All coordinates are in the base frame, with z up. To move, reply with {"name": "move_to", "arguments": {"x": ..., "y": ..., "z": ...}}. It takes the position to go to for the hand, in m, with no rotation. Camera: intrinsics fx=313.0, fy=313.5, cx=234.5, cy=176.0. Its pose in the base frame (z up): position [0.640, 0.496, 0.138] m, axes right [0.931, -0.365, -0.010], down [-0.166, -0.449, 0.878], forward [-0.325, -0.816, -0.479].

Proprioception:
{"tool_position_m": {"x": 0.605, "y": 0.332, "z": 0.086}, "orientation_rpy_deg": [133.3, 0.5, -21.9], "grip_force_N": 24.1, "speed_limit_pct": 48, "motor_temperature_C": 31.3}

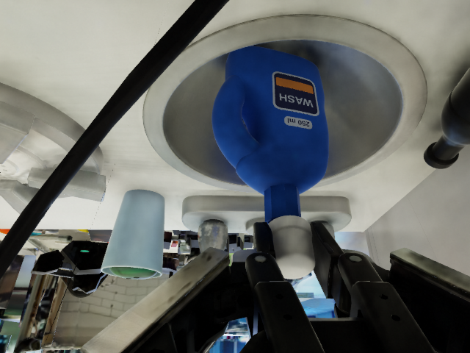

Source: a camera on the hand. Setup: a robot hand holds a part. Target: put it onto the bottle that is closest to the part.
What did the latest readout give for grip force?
24.1 N
